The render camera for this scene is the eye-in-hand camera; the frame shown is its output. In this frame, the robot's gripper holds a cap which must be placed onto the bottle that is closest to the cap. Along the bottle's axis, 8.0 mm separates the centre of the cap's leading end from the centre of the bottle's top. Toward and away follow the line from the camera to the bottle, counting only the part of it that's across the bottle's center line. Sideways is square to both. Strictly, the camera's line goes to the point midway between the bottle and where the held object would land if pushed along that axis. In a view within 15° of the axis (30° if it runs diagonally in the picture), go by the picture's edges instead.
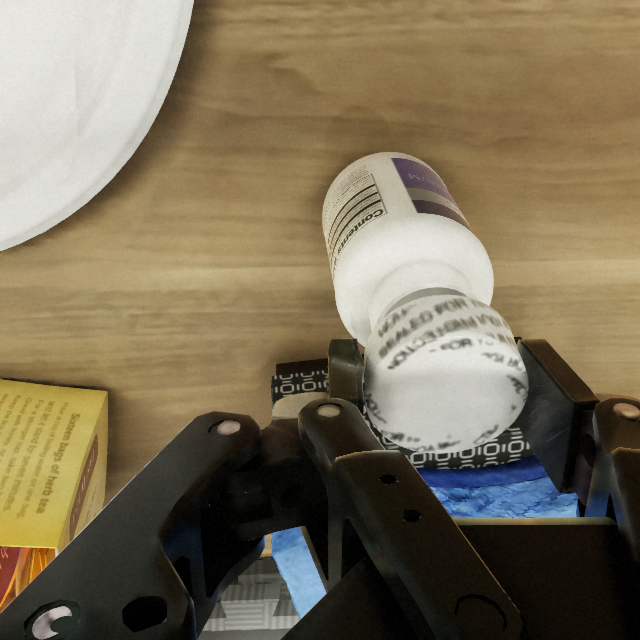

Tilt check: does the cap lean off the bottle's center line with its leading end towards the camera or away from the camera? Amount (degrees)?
towards, 3.9°

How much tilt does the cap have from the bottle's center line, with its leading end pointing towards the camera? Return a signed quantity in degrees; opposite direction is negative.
3.9

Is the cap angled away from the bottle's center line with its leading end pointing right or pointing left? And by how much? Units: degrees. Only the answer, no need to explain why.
right, 5.1°

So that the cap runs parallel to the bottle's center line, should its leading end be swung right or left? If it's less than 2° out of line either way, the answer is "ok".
left
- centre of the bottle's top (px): x=431, y=333
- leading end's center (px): x=437, y=352
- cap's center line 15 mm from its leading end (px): x=447, y=394
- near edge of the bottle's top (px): x=413, y=287
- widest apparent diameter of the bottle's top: 118 px
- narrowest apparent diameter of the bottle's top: 94 px
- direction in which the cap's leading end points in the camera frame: [-0.01, -0.62, 0.79]
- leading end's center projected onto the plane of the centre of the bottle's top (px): x=431, y=334
